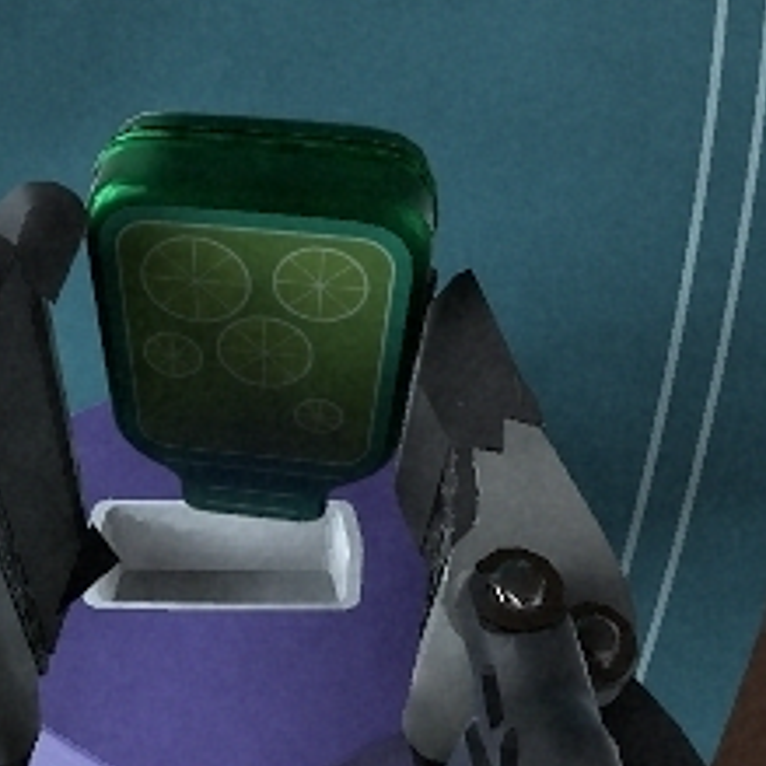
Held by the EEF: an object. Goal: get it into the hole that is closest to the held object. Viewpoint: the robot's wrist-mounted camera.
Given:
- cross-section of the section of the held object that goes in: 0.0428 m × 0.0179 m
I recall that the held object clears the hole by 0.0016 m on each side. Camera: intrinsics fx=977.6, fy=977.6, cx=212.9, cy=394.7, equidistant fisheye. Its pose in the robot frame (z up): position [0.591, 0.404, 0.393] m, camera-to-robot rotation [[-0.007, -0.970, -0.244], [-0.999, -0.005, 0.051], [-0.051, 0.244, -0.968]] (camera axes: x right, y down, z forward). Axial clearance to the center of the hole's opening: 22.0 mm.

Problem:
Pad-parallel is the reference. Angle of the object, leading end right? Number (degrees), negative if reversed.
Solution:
0

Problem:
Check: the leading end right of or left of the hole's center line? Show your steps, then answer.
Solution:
Leading end at [259, 481], hole at [221, 553]
Gap along the axis ≈ 22.0 mm
Pushed straight in, it lands at [258, 553]
Its miss has a component of 37.0 px right
Scale that way ≈ 5.53 px/mm
Offset = 37.0 / 5.53 = 6.7 mm
Answer: Right

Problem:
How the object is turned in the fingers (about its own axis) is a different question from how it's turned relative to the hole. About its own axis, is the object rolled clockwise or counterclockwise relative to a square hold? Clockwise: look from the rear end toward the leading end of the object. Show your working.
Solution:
Across its leading end, its midline runs from [191, 473] to [327, 488]
Square in the fingers, that would run from [191, 479] to [327, 482]
So it's rolled about 6° clockwise
Answer: Clockwise

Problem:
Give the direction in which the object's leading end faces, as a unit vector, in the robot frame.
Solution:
[-0.82, 0.01, -0.57]

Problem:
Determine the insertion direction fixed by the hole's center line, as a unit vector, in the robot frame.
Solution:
[-0.83, 0.00, -0.56]

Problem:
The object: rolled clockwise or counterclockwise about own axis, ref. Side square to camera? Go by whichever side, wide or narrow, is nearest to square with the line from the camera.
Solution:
Clockwise

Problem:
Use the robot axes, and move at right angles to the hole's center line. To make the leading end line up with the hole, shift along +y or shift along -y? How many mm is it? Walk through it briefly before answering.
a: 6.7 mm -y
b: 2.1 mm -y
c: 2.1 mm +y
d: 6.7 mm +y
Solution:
Move right ≈ -6.7 mm, along [0.02, -1.00, -0.03]
Move farther from the camera ≈ 0.3 mm, along [0.56, 0.04, -0.83]
y: -6.7 × -1.0 + 0.3 × 0.04 = 6.7 mm
Answer: d

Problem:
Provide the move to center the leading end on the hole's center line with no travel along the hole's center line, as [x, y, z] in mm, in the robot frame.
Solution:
[0.0, 6.7, 0.0]

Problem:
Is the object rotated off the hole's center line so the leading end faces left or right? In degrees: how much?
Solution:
0 degrees

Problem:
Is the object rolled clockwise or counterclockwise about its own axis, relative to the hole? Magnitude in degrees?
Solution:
Clockwise, 7 degrees

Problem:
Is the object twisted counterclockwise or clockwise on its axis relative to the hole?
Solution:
Clockwise

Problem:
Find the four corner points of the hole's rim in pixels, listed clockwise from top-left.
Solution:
[102, 504], [345, 505], [351, 603], [91, 601]

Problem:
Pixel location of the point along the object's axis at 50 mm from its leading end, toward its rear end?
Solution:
[262, 242]

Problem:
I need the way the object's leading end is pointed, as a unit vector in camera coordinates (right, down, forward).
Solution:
[0.03, 0.66, 0.75]

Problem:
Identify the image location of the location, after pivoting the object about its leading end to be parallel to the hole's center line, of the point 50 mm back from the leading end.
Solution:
[259, 241]

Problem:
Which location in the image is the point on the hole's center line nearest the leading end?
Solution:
[218, 480]
